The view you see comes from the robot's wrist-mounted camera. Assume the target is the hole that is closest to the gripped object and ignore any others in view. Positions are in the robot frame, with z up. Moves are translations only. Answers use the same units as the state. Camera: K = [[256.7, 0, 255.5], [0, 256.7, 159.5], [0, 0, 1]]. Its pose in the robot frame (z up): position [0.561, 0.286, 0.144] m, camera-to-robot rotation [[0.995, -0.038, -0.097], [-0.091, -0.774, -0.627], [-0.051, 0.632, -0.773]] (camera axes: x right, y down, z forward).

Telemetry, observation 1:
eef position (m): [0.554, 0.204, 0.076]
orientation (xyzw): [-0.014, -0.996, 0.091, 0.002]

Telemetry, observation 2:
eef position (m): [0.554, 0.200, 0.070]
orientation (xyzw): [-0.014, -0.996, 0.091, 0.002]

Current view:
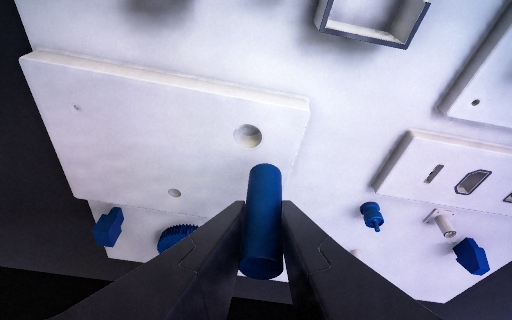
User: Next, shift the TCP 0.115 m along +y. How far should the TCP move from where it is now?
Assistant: [0.000, 0.115, 0.000]

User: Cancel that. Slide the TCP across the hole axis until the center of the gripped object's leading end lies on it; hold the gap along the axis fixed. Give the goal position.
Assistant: [0.543, 0.204, 0.070]

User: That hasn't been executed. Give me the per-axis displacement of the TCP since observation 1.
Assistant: [0.000, -0.004, -0.006]
